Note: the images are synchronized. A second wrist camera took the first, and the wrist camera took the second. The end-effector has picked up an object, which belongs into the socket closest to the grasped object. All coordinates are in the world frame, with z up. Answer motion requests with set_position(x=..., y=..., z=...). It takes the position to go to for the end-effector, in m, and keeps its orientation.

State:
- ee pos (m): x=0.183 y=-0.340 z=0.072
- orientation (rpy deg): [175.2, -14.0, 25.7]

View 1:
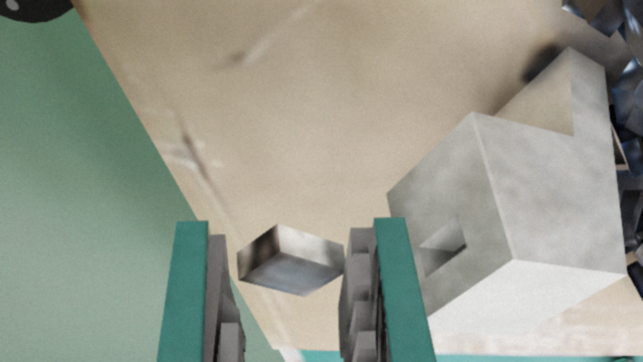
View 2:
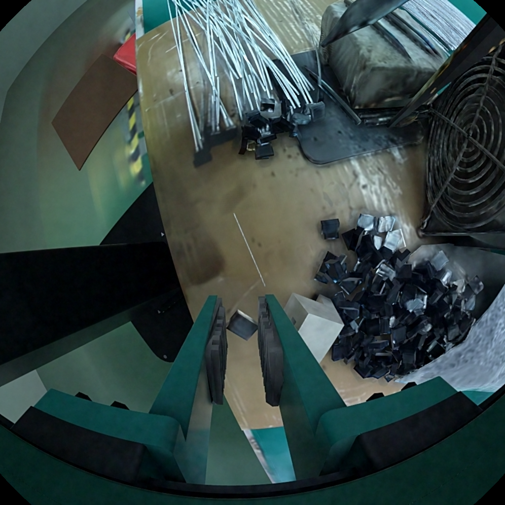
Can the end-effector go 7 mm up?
set_position(x=0.183, y=-0.340, z=0.079)
